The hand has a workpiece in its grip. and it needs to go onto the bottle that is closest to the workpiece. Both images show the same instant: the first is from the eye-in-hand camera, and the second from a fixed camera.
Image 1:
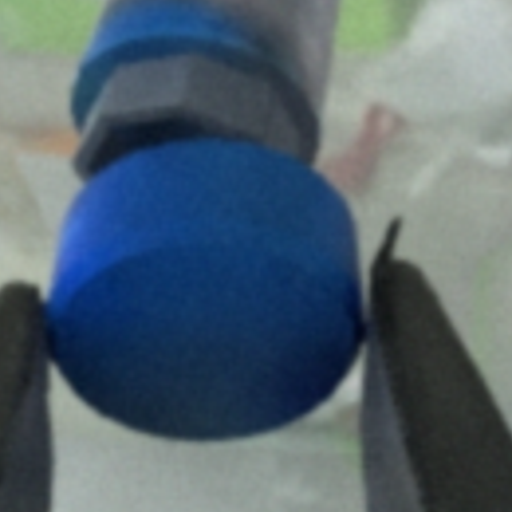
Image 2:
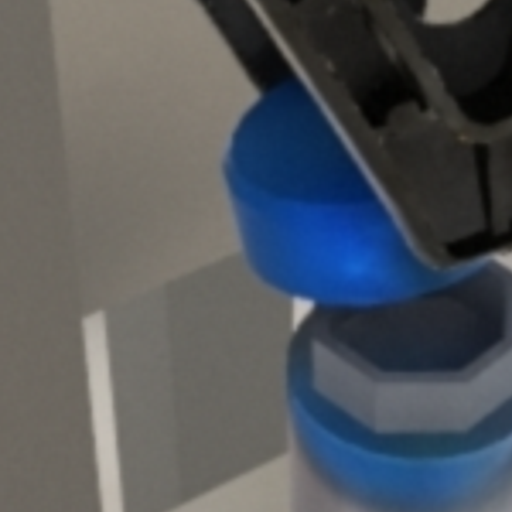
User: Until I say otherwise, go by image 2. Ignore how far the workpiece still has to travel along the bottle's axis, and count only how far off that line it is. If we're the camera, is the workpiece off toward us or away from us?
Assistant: away from us

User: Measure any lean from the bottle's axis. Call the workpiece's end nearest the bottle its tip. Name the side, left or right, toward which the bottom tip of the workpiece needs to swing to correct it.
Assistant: left

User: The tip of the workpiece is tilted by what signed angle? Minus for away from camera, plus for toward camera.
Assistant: +5°

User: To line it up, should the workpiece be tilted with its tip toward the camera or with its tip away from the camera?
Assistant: Tilt it 5° with its tip away from the camera.
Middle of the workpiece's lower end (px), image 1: (209, 250)
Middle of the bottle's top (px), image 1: (179, 181)
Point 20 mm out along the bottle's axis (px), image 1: (127, 385)
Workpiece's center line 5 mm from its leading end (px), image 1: (207, 298)
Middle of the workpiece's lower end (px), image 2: (382, 215)
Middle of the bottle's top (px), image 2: (419, 306)
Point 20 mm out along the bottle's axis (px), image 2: (424, 133)
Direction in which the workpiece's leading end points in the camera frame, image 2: [0.16, 0.84, 0.51]
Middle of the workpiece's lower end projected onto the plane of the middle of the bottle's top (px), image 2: (381, 281)
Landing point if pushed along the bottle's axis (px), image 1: (225, 174)

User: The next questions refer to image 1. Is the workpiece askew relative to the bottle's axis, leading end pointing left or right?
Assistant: Left

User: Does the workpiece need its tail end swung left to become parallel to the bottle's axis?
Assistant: Yes
